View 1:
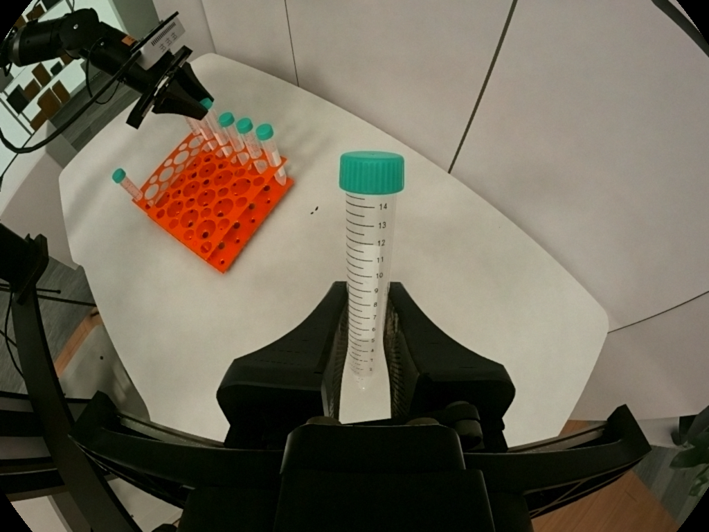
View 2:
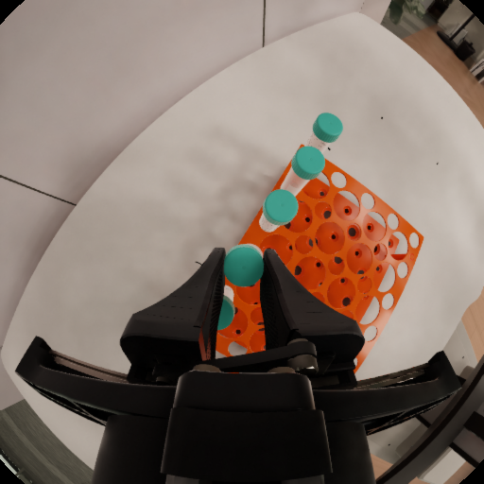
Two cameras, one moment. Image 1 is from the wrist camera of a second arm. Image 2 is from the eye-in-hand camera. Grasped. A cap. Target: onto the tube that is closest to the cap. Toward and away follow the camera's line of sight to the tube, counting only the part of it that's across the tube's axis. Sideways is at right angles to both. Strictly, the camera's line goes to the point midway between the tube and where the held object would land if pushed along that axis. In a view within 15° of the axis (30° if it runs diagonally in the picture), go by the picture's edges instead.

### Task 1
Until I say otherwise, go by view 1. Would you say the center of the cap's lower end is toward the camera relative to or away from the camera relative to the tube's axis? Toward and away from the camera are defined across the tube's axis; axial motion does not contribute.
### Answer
away
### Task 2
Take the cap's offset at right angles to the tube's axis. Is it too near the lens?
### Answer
No
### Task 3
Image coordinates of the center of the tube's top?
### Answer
(209, 112)
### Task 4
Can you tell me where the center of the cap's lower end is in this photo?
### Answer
(206, 107)
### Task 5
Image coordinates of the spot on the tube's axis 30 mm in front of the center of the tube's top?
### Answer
(201, 96)
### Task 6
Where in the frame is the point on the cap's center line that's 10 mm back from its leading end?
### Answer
(202, 102)
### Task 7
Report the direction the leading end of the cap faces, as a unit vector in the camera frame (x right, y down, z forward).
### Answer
[0.17, 0.35, 0.92]
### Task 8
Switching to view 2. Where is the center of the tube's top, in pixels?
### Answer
(248, 258)
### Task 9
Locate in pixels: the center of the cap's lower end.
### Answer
(243, 263)
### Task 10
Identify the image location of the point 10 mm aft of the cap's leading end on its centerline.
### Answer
(243, 267)
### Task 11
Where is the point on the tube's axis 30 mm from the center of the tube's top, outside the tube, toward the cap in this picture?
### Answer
(251, 258)
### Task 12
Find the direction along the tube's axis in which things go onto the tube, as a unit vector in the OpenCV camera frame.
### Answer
[0.00, 0.07, 1.00]
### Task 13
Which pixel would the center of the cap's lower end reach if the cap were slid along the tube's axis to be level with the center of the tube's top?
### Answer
(243, 263)
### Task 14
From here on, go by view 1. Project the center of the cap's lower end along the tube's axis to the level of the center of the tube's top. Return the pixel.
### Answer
(208, 111)
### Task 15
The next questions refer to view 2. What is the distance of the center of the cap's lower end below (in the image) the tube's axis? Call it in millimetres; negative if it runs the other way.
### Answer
3.0
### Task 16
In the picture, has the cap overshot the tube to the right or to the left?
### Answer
It has overshot to the left.
